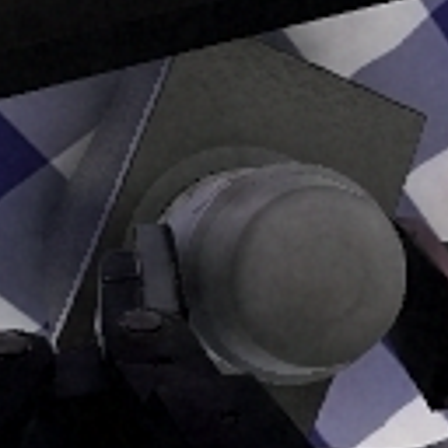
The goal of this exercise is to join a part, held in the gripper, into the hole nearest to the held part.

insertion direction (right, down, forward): [-0.10, 0.13, 0.99]
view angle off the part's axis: 10°

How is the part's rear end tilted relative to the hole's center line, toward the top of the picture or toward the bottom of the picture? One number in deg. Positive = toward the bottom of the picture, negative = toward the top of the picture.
-1

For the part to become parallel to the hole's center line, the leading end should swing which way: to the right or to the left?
left

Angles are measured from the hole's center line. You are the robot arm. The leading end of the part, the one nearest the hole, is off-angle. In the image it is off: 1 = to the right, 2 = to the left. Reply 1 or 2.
1
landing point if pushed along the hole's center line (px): [232, 265]
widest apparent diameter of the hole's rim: 193 px
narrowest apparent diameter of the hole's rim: 184 px

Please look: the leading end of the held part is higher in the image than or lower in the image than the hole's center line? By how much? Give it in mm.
lower, 0.1 mm
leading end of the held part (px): [246, 267]
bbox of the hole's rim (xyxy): [145, 169, 331, 360]
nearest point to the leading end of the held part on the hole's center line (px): [255, 267]
